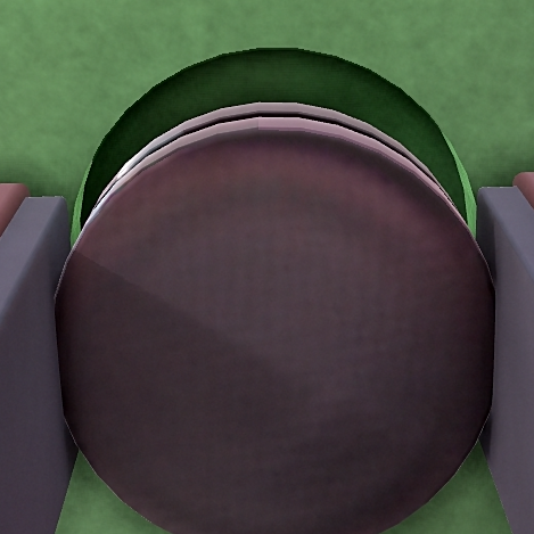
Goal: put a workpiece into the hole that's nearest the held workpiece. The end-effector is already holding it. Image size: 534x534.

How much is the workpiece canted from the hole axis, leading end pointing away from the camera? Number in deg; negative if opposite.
1
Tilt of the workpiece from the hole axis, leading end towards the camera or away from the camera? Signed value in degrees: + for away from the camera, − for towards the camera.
1
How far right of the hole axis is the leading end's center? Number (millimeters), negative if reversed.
-0.5
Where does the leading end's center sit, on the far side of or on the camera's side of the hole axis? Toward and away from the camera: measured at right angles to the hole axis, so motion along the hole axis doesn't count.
far side
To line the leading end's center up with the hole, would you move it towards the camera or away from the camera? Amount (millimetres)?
towards, 1.9 mm
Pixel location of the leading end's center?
(275, 307)
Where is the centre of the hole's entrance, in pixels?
(277, 258)
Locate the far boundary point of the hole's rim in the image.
(292, 447)
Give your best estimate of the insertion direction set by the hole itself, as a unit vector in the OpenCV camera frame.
[-0.05, -0.38, 0.92]
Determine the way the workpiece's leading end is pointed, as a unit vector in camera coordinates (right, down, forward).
[-0.04, -0.37, 0.93]
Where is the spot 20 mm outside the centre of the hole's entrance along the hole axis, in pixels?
(283, 329)
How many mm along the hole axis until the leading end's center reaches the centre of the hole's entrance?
Hard to tell from nearly end-on: roughly 3 to 16 mm. A look from the side would help.
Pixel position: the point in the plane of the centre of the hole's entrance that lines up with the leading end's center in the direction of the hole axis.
(273, 280)
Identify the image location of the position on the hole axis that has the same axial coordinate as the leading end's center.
(279, 285)
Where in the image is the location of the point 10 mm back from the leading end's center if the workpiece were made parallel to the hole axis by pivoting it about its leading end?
(278, 346)
